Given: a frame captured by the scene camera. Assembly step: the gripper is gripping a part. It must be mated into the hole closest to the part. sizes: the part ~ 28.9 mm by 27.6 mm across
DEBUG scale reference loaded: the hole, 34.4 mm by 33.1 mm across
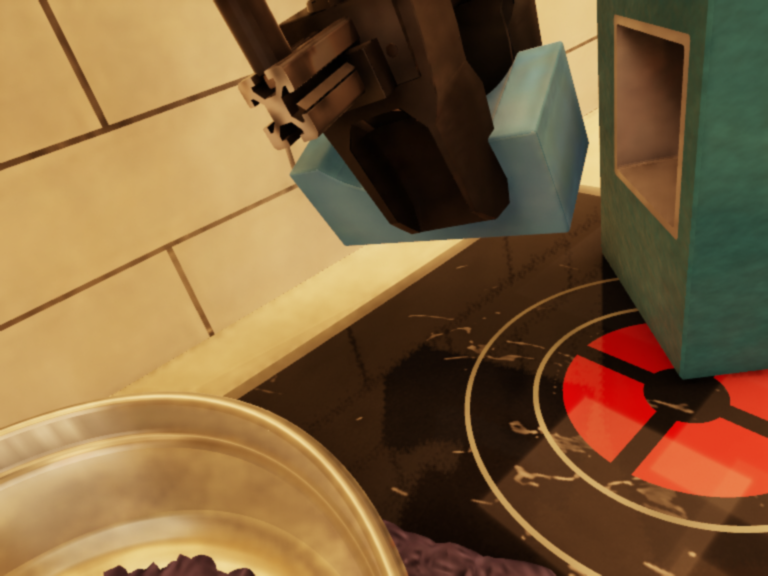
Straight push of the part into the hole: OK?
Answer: Not yet. Swing the part's tail end 2° down in the image and 27° towards the camera, pivoting on its leading end. Twist it 19° counterclockwise, as seen from its tail end. Then push it straight in.
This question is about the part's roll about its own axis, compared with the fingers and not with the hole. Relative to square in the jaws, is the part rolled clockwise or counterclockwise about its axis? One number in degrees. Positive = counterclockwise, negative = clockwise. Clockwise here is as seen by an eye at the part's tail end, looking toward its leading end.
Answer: -12
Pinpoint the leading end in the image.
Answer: (566, 137)
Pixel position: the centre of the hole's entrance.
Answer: (643, 120)
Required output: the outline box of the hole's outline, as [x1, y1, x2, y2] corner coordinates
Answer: [616, 23, 684, 228]
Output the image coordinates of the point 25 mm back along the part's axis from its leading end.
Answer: (458, 155)
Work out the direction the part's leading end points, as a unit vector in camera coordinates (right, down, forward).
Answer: [0.82, 0.00, -0.57]
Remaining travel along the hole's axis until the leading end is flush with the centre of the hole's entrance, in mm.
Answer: 15.3 mm
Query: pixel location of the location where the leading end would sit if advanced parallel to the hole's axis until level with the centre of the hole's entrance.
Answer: (643, 122)
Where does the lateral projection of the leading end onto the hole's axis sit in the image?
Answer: (566, 136)
